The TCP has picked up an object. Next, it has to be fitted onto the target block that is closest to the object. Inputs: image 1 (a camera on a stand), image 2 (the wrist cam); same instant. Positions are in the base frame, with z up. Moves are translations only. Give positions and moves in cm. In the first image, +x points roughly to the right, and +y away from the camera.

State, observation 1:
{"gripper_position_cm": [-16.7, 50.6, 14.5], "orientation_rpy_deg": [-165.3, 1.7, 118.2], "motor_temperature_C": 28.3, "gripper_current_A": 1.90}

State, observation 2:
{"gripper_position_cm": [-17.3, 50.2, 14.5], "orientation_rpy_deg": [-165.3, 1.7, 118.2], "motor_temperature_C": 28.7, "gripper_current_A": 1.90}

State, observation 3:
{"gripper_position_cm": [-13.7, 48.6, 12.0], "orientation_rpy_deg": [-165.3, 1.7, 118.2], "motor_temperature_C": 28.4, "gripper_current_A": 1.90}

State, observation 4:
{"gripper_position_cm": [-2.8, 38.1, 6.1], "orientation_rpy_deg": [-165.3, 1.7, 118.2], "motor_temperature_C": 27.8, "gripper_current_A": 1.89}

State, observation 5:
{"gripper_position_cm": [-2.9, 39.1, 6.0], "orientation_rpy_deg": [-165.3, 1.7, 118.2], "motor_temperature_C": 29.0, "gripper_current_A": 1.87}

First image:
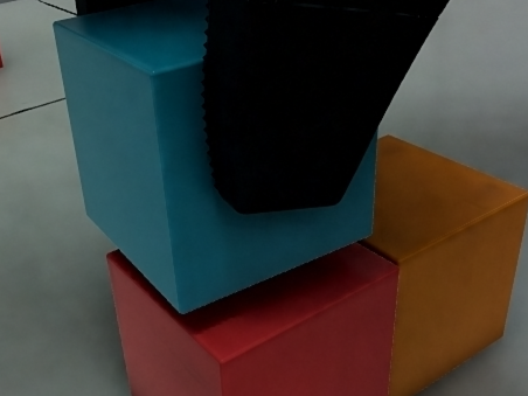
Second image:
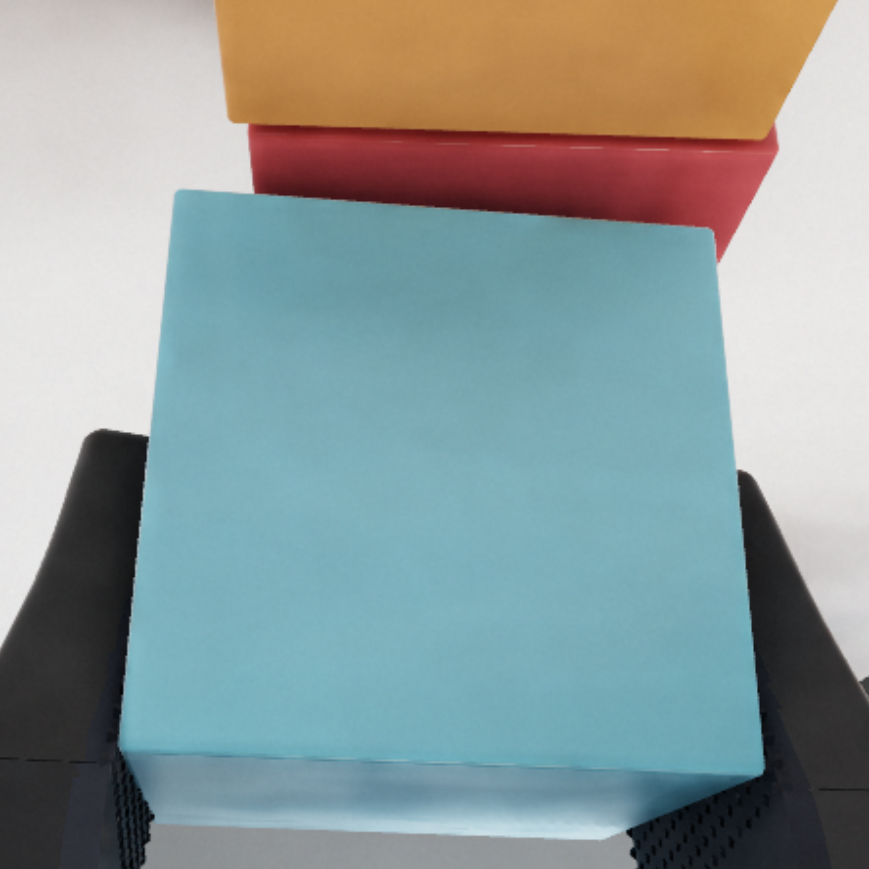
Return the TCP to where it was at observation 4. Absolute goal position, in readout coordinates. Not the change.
[-2.8, 38.1, 6.1]

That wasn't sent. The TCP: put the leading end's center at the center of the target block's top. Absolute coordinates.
[-2.5, 38.6, 5.5]
